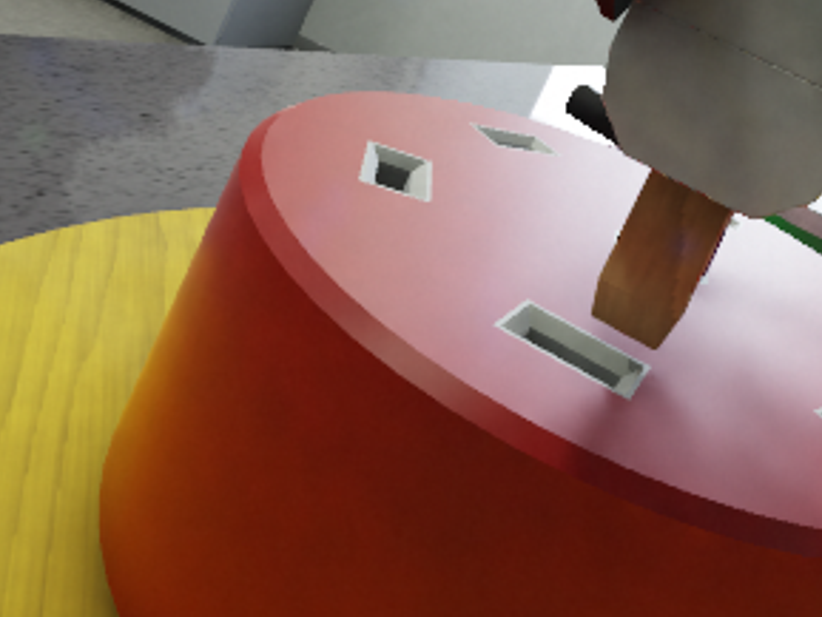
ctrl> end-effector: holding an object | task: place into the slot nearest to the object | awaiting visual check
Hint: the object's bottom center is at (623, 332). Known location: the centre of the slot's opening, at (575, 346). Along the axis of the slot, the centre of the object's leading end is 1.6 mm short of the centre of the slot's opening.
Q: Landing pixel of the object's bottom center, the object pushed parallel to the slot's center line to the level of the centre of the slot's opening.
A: (616, 346)
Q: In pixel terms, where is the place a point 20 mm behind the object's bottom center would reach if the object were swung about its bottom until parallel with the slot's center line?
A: (711, 152)
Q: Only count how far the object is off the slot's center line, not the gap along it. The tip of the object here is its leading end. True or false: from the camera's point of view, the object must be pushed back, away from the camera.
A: False
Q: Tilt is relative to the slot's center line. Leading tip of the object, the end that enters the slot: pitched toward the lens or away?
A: Toward the lens
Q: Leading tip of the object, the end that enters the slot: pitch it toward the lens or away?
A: Away
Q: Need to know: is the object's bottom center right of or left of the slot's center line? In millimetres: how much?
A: 3.6 mm right
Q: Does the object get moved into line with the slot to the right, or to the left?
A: left
